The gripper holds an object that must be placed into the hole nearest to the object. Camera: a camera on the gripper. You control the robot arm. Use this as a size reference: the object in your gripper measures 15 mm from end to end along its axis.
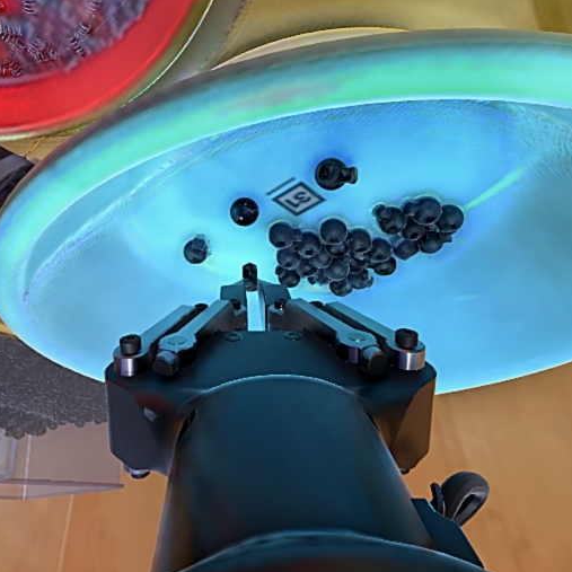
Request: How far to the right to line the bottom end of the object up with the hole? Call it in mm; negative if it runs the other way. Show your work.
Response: Leading end at (249, 263), hole at (244, 221)
Gap along the axis ≈ 30.9 mm
Pushed straight in, it lands at (247, 219)
Its miss has a component of 2.8 px to the right
Scale that way ≈ 1.65 px/mm
Offset = 2.8 / 1.65 = 1.7 mm
Answer: -1.7
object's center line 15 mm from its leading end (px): (250, 287)
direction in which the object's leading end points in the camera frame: [-0.02, -0.85, 0.52]
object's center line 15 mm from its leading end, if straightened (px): (250, 287)
